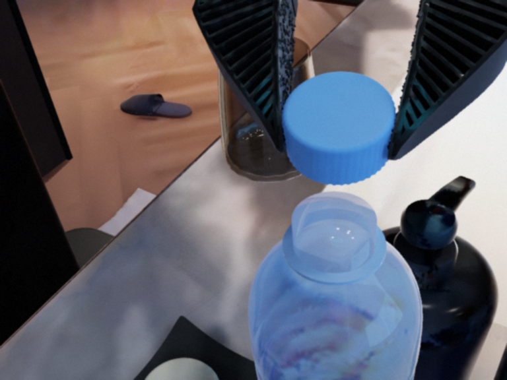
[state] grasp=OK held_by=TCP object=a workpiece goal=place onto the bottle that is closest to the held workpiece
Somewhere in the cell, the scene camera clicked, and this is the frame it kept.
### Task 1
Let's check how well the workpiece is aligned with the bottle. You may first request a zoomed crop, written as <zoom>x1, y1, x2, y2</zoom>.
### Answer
<zoom>230, 40, 450, 260</zoom>
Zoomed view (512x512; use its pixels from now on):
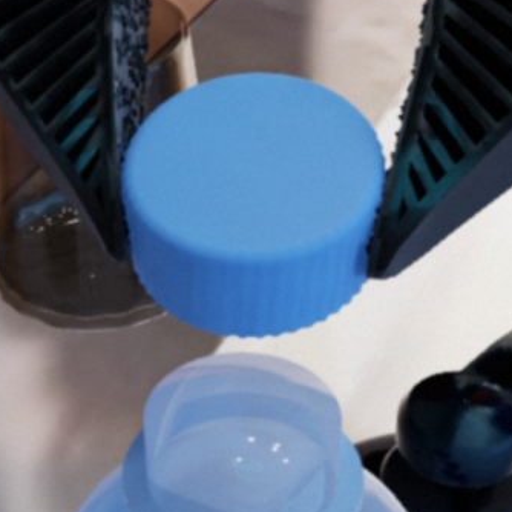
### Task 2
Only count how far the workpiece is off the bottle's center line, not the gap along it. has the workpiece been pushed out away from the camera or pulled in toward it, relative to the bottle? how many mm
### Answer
pushed out away from the camera, 8.7 mm
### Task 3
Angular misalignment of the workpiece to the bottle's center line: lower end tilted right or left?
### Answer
Right
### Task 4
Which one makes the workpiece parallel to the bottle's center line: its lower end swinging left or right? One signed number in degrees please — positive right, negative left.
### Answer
-1.6
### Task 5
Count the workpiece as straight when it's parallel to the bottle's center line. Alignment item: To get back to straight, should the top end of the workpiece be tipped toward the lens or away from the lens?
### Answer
The top end should be tipped 14.5° away from the lens.
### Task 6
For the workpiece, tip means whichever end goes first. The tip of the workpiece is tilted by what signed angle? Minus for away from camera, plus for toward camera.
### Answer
-14.5°
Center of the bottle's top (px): [241, 415]
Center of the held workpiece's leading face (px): [253, 238]
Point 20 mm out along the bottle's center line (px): [242, 292]
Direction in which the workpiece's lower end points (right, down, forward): [0.14, 0.58, 0.80]
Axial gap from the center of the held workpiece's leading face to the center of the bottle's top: 21.6 mm
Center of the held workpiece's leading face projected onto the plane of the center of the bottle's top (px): [251, 371]
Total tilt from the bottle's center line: 14.6°
